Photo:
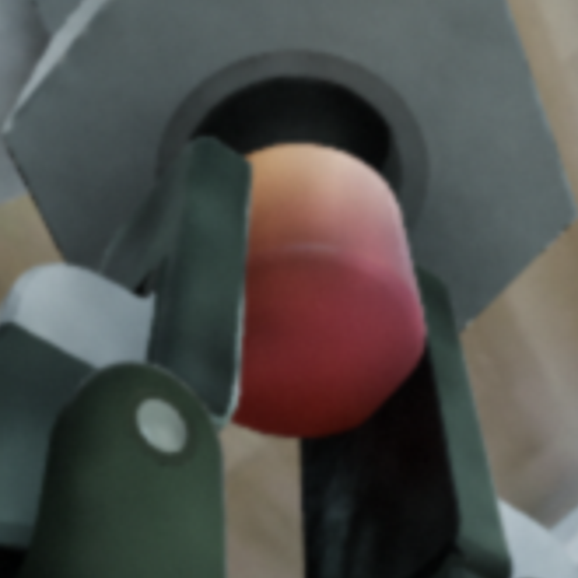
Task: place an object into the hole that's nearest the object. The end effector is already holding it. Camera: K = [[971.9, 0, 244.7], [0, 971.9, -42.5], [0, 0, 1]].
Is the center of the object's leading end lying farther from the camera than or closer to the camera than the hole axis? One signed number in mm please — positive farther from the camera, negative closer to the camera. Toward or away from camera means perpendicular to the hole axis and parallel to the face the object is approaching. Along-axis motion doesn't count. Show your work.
Leading end at (295, 233), hole at (292, 177)
Gap along the axis ≈ 12.3 mm
Pushed straight in, it lands at (292, 181)
Its miss has a component of 4.8 px farther from the camera
Scale that way ≈ 6.86 px/mm
Offset = 4.8 / 6.86 = 0.7 mm
Answer: 0.7

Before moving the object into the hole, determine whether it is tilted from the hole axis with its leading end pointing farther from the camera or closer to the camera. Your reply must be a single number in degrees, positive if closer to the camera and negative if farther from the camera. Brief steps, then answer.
If it were straight, the object would be seen about 32° from end-on
It's seen about 37° from end-on
Its rear end leans 37 - 32 = 5° farther from the camera, so its leading end points closer to the camera
Answer: 5

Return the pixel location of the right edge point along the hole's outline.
(402, 170)

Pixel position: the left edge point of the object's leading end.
(190, 239)

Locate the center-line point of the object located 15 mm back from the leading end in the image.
(301, 323)

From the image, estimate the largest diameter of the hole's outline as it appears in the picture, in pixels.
219 px

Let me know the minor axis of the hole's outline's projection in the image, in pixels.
195 px

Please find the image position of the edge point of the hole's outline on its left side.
(182, 183)

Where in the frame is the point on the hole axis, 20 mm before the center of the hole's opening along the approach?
(298, 266)

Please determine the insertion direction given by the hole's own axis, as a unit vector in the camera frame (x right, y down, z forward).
[0.01, -0.28, 0.96]

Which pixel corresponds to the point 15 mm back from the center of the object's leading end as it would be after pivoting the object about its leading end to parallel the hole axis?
(300, 313)

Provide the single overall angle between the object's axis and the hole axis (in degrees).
5°
